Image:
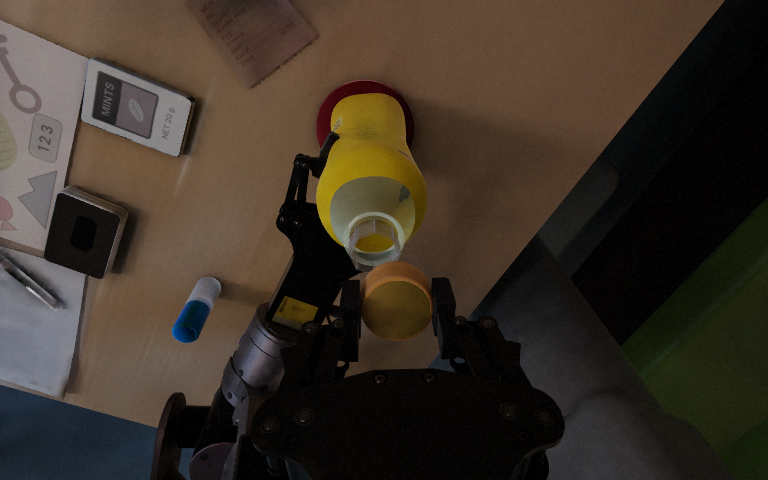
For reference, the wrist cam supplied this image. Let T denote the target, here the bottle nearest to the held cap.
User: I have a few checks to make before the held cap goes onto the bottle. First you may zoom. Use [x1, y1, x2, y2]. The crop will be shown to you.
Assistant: [320, 210, 480, 370]
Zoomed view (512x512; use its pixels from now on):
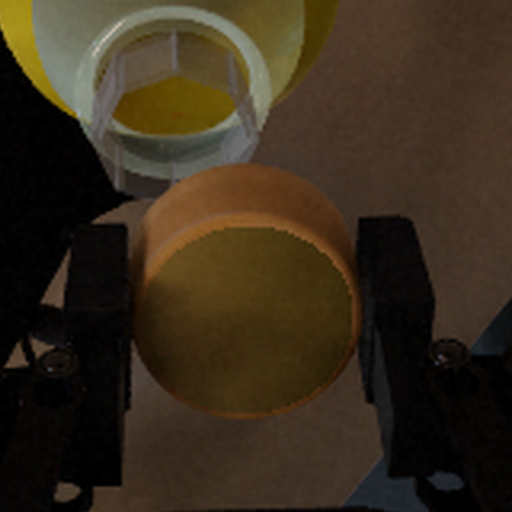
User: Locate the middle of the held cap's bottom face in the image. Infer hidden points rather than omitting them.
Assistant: (241, 265)
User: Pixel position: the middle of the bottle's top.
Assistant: (175, 140)
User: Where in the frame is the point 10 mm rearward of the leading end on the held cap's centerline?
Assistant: (245, 299)
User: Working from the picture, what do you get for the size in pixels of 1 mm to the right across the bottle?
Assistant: 6.5
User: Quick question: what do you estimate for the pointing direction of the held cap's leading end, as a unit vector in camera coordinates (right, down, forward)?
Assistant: [-0.02, -0.34, 0.94]
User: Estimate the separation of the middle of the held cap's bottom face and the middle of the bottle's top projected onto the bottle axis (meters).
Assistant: 0.026 m
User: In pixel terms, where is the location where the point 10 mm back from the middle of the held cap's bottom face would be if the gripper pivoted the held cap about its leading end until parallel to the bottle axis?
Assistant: (246, 311)
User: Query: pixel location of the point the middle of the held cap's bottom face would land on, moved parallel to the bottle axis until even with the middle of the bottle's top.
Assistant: (229, 163)
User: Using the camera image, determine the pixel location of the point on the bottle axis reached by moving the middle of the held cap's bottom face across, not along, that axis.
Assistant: (181, 241)
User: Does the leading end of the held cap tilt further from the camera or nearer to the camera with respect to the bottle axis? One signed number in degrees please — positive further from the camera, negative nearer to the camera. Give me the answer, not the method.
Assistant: +11
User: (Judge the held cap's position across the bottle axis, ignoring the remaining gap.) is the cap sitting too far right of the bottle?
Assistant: yes
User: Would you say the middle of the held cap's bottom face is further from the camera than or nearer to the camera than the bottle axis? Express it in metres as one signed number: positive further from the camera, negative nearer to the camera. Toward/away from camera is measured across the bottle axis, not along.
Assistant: +0.005
